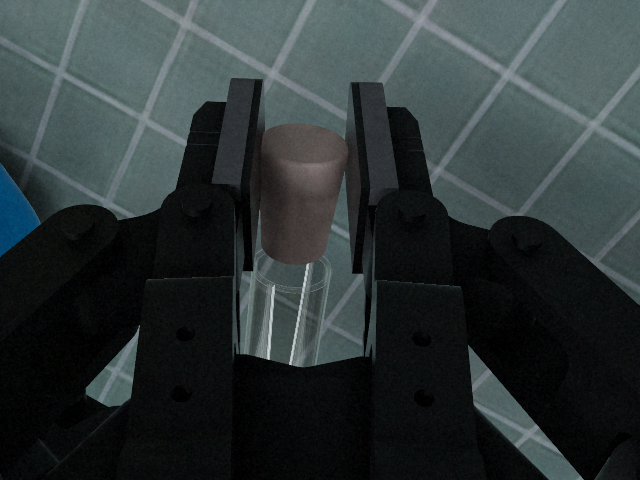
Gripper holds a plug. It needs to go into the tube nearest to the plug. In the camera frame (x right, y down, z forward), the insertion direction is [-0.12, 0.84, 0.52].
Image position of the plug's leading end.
(293, 246)
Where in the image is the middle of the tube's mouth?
(291, 265)
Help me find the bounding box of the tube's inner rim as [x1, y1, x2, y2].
[256, 246, 327, 286]
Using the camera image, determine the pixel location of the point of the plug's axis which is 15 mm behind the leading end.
(299, 192)
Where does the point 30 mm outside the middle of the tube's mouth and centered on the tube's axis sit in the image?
(306, 151)
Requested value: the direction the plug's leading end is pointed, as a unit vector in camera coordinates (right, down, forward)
[-0.11, 0.82, 0.57]
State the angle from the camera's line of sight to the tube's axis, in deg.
56
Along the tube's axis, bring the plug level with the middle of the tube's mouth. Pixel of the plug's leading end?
(291, 261)
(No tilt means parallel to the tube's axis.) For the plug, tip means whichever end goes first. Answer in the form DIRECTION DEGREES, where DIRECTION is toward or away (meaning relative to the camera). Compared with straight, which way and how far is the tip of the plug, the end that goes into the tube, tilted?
away 3
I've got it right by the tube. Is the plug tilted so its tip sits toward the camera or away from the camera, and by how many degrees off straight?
Tip away from the camera, 3°
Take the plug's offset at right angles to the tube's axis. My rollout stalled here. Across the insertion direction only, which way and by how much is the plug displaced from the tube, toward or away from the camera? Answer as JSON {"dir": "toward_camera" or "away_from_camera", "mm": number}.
{"dir": "away_from_camera", "mm": 1.7}
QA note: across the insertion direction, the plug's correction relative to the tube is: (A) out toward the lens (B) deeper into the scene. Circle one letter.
A
